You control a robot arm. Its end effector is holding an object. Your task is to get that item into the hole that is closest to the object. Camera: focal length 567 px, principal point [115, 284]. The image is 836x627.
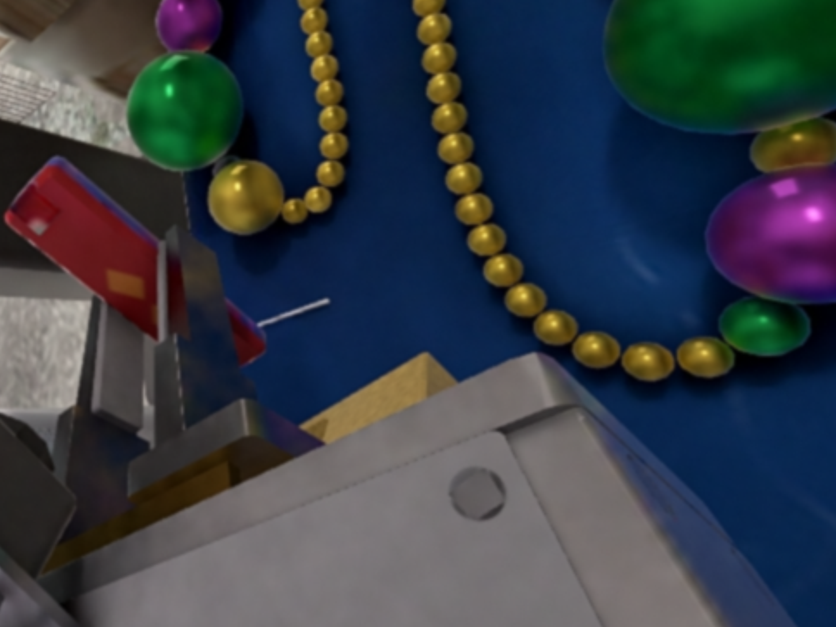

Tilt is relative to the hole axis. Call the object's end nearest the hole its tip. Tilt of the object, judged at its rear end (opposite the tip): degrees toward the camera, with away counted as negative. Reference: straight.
20°
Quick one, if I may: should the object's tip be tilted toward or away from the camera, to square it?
Toward
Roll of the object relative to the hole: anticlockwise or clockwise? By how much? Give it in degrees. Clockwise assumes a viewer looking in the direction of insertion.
anticlockwise, 3°
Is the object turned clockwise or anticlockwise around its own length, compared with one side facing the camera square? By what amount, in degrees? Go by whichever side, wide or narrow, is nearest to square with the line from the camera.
clockwise, 32°
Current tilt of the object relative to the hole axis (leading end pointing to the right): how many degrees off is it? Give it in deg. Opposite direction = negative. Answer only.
6
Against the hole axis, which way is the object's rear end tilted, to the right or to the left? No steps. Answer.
left
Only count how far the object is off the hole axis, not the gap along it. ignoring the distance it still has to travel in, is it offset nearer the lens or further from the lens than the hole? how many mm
further from the lens, 8.2 mm
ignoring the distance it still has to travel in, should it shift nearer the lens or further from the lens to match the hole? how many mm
nearer the lens, 8.2 mm
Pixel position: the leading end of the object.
[239, 361]
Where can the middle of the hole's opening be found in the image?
[289, 449]
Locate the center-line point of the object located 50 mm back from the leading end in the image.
[114, 257]
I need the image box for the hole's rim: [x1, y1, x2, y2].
[250, 414, 330, 483]
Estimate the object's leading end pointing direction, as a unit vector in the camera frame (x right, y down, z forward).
[0.75, 0.61, 0.27]
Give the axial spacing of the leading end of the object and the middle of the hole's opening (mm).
25.9 mm
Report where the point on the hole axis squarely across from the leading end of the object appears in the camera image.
[225, 382]
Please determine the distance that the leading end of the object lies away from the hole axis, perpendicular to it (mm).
10.9 mm
